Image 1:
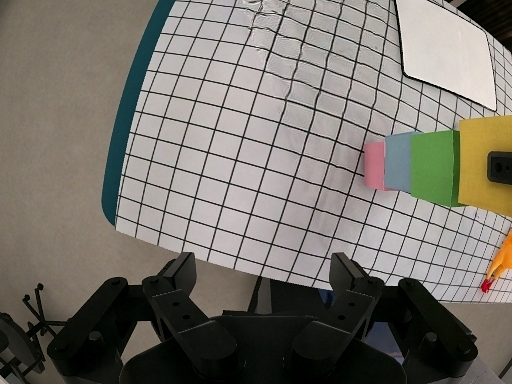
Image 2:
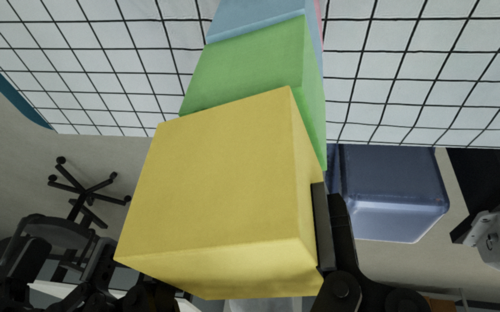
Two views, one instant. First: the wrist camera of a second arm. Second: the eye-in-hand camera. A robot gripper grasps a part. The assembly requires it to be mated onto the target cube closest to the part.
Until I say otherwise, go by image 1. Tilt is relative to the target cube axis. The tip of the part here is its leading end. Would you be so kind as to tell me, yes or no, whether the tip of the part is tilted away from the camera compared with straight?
No
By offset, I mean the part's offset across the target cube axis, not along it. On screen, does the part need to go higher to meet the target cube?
No
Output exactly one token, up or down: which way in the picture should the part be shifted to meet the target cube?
down
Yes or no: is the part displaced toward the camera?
Yes
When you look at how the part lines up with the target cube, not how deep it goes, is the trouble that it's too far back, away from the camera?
No
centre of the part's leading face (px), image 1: [480, 162]
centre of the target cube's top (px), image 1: [475, 169]
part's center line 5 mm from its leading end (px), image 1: [484, 162]
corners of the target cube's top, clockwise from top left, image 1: [452, 129], [494, 136], [492, 204], [450, 208]
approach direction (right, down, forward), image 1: [0.03, -0.13, 0.99]
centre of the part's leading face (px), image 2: [246, 148]
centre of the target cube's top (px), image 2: [256, 145]
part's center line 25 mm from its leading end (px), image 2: [244, 186]
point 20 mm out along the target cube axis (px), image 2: [252, 172]
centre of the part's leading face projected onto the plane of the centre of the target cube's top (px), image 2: [248, 138]
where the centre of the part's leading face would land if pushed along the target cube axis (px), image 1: [474, 162]
